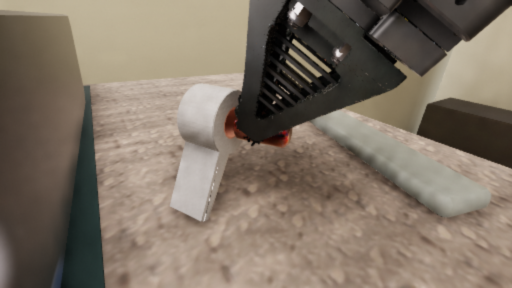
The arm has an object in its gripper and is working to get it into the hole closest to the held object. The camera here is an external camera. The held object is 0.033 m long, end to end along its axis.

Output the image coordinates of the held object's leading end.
(237, 125)
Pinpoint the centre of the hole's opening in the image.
(233, 123)
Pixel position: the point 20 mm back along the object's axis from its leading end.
(268, 131)
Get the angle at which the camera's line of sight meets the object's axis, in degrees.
68 deg
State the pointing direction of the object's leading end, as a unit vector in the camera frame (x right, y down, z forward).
[-0.93, -0.20, 0.29]
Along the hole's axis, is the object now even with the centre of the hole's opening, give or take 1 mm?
yes
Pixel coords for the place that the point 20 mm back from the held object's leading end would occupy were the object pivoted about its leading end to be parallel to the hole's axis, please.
(266, 133)
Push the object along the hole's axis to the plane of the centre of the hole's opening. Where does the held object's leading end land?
(236, 125)
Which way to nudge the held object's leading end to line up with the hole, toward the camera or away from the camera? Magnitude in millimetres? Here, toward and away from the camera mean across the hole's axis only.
toward, 4 mm
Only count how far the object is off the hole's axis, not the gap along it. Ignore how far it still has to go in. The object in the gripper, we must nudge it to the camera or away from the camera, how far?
To the camera, 4 mm.
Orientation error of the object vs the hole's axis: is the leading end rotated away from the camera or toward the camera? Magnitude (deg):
toward, 8 deg
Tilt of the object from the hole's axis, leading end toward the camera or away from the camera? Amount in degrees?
toward, 8 deg
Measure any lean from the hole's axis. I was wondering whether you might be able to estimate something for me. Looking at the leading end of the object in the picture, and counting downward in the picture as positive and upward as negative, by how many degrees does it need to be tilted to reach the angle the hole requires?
-3°
